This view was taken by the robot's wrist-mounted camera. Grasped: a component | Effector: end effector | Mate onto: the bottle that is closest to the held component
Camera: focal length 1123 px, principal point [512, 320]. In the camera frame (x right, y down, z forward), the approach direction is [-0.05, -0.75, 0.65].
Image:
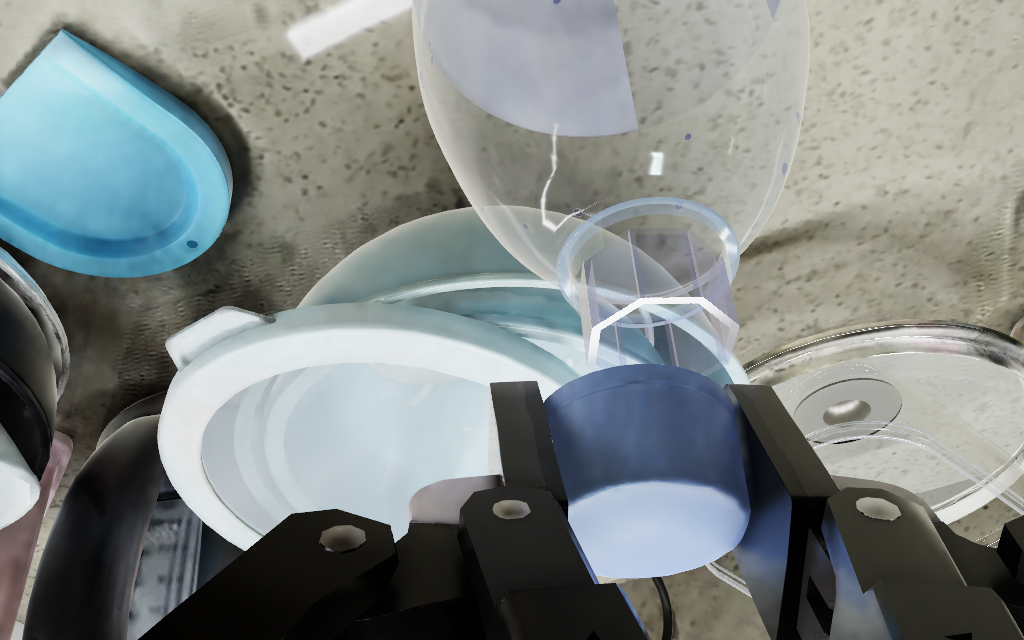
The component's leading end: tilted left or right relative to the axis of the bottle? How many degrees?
Right, 1 deg

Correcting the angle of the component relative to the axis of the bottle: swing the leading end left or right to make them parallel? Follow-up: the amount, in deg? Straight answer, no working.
Left, 1 deg

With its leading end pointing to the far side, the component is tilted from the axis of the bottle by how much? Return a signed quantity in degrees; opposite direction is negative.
-1

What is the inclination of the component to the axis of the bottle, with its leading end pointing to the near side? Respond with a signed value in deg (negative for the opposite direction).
1

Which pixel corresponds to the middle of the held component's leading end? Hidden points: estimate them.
[633, 423]

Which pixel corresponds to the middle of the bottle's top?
[661, 346]

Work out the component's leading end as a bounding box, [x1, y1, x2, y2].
[533, 362, 734, 475]

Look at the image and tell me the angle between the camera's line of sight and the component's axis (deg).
56 deg

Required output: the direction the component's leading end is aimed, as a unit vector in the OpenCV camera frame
[-0.03, -0.77, 0.63]

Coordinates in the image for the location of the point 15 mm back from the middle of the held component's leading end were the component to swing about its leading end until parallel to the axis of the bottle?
[645, 509]

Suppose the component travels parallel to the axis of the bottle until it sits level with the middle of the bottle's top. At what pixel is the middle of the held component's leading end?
[622, 351]
